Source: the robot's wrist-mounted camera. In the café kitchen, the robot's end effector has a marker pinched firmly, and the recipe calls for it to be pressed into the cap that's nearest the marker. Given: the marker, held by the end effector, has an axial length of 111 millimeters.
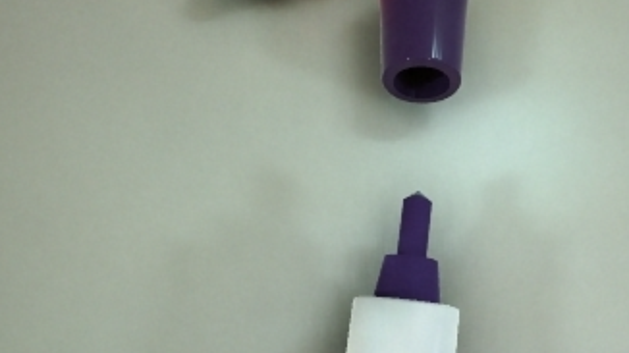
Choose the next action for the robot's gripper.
Swing the marker's tail end 4 deg to the right, pivoting on its leading end. Shift the marker 4.9 mm further from the camera. Then slide it straight in.
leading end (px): [418, 190]
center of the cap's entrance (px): [421, 83]
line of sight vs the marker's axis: 71 deg
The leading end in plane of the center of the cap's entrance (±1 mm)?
no
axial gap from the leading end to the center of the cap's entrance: 23.6 mm
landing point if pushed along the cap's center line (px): [422, 68]
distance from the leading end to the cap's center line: 4.9 mm
